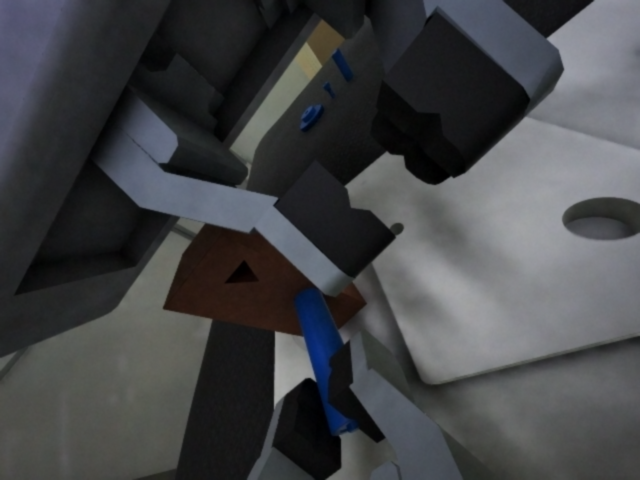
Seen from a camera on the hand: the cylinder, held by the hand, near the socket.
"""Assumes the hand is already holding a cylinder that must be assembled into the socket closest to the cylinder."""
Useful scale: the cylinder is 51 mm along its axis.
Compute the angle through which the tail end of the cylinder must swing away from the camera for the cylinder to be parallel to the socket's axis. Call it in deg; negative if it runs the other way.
0.6

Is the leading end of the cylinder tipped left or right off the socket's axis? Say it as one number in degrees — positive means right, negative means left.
0.7

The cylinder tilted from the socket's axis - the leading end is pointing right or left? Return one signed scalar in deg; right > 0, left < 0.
0.7

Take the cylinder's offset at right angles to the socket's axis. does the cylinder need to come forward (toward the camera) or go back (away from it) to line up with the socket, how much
back, 3.9 mm

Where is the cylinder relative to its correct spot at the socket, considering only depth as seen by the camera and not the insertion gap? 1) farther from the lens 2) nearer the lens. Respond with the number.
2
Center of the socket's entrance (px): [308, 299]
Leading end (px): [307, 297]
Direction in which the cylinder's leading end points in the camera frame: [-0.33, -0.53, 0.78]
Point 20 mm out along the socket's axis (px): [321, 334]
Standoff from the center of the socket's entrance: 1.8 mm
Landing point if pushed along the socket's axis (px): [306, 294]
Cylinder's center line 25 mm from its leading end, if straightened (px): [326, 345]
